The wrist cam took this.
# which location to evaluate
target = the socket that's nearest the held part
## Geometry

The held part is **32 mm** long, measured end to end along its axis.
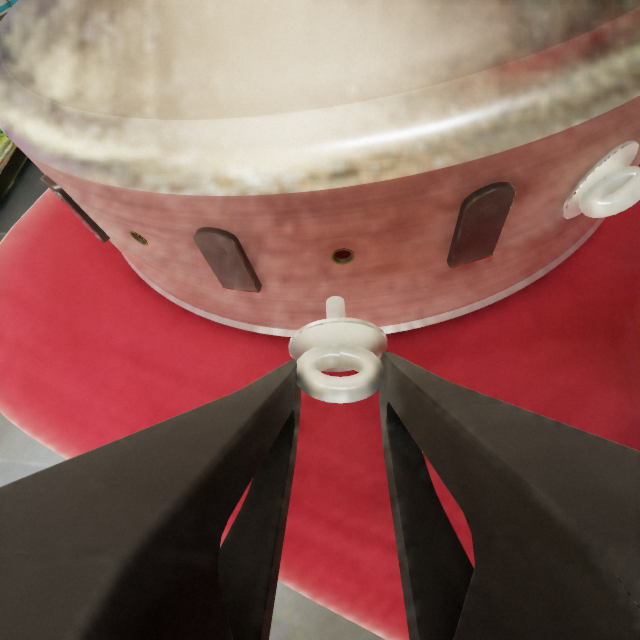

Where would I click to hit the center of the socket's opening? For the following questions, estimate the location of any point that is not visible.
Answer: x=342, y=257
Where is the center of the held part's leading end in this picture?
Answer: x=335, y=301
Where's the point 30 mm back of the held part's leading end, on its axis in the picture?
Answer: x=341, y=395
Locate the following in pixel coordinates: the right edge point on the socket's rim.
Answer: x=352, y=256
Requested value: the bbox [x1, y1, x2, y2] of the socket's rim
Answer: [333, 251, 352, 263]
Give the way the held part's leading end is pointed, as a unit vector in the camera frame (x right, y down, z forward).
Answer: [-0.02, -0.82, 0.57]
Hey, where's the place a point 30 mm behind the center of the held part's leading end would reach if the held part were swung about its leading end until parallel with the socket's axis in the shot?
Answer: x=338, y=399
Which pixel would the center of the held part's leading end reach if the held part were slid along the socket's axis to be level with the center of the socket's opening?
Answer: x=333, y=252
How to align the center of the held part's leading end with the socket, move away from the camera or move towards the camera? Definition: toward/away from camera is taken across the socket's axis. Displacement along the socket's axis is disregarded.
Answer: Away
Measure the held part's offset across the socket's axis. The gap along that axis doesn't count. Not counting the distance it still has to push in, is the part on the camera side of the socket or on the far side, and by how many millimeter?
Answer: On the camera side, 2.6 mm.
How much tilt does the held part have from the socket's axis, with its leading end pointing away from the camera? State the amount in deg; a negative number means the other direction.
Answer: 5.1
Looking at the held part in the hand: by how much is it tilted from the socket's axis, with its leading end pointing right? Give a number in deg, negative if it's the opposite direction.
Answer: -1.5
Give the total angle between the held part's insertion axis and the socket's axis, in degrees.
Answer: 5.3°
